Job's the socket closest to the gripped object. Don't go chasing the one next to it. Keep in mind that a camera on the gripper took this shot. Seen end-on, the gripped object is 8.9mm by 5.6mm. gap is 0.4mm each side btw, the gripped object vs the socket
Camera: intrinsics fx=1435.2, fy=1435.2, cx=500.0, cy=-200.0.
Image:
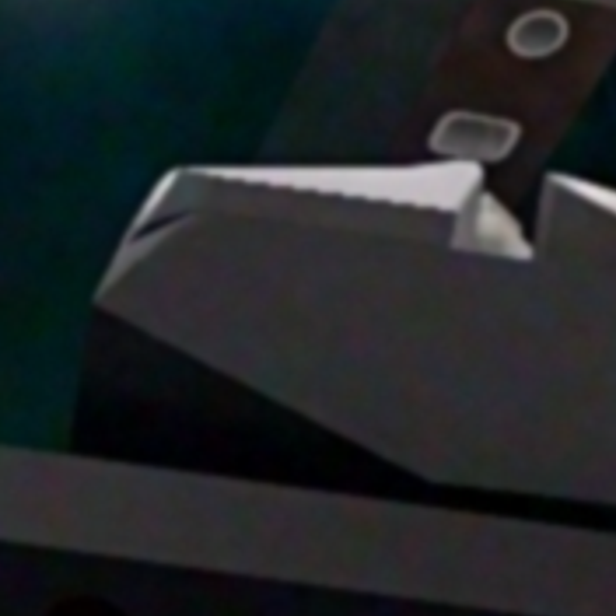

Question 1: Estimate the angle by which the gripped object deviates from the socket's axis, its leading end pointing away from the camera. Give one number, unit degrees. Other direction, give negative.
18
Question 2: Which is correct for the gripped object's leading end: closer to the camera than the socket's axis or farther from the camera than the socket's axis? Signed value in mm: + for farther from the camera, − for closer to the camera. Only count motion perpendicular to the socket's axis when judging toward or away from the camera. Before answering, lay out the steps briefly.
Leading end at (499, 211), socket at (474, 137)
Gap along the axis ≈ 18.2 mm
Pushed straight in, it lands at (472, 104)
Its miss has a component of 32.0 px closer to the camera
Scale that way ≈ 5.09 px/mm
Offset = 32.0 / 5.09 = 6.3 mm
Answer: -6.3
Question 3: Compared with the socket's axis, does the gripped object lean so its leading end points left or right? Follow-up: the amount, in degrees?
Right, 10°
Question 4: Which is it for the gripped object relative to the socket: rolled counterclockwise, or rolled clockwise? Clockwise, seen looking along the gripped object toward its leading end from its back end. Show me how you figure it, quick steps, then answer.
Across its leading end, its midline runs from (493, 215) to (505, 207)
Matched to the socket, that would run from (496, 217) to (502, 206)
So it's rolled about 25° clockwise
Answer: Clockwise
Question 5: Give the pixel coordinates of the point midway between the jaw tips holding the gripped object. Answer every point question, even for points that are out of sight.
(503, 223)
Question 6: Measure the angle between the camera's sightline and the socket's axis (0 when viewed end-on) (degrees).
48°
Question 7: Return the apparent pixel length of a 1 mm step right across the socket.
7.4
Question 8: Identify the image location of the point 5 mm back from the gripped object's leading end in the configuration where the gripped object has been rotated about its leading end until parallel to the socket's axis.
(507, 244)
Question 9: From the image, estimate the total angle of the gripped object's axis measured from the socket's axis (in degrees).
21°
